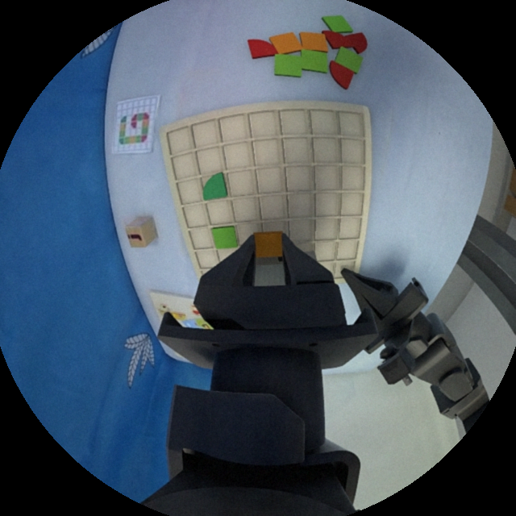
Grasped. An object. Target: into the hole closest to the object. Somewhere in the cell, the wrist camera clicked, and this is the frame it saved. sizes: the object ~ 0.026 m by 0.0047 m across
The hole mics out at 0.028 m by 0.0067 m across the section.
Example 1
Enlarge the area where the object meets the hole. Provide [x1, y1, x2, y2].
[200, 180, 340, 320]
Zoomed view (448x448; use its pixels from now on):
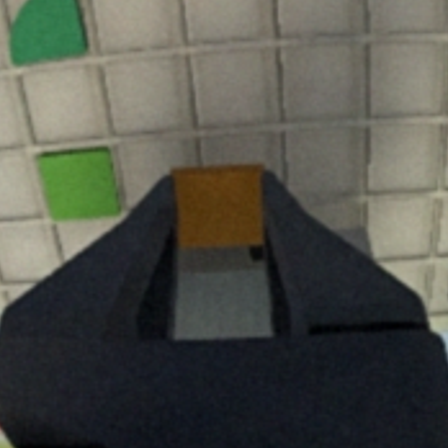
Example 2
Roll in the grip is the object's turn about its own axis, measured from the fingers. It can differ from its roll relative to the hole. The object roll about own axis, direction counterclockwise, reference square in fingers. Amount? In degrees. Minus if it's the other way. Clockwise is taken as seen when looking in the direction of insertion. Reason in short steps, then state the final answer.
Across its leading end, its midline runs from (179,243) to (267,238)
Square in the fingers, that would run from (179,243) to (267,238)
So it's rolled about 0°
Final answer: 0
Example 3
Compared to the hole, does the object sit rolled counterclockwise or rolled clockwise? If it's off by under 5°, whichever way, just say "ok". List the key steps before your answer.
Across its leading end, its midline runs from (179,243) to (267,238)
Matched to the hole, that would run from (179,243) to (267,239)
So it's rolled about 1° counterclockwise
Final answer: ok
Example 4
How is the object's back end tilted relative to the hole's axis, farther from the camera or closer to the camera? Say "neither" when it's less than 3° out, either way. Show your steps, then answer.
If it were straight, the object would be seen about 46° from end-on
It's seen about 47° from end-on
Its back end leans 47 - 46 = 1° farther from the camera, so its leading end points closer to the camera
Final answer: neither
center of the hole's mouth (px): (295,251)
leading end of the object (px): (223,241)
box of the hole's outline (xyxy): [249, 241, 341, 261]
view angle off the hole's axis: 45°
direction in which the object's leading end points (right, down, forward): [0.11, 0.72, 0.69]
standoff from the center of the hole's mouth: 8.2 mm
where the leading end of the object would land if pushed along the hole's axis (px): (225,260)
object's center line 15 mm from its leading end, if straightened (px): (218,202)
